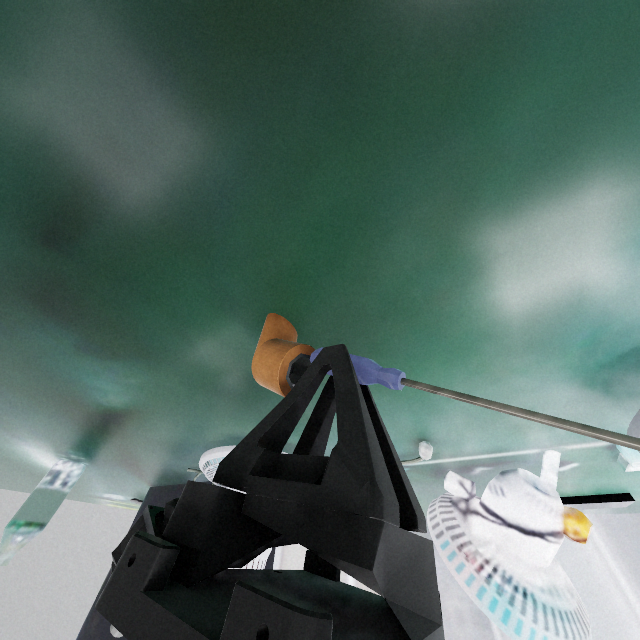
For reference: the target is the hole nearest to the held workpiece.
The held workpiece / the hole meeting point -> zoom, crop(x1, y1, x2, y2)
crop(270, 310, 400, 440)
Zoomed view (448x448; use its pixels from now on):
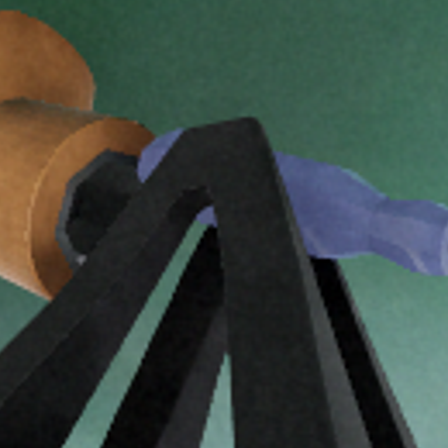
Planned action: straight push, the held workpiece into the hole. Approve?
No. Move the held workpiece 0.0111 m toward the bottom of the picture and 0.0062 m to the near side. Then slide it straight in.
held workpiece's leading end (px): (156, 165)
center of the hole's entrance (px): (108, 214)
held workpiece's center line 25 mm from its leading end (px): (262, 193)
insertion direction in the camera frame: [-0.71, -0.07, 0.70]
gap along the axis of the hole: 0.0020 m
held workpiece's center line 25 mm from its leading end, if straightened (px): (261, 192)
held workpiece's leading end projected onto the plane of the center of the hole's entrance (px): (148, 163)
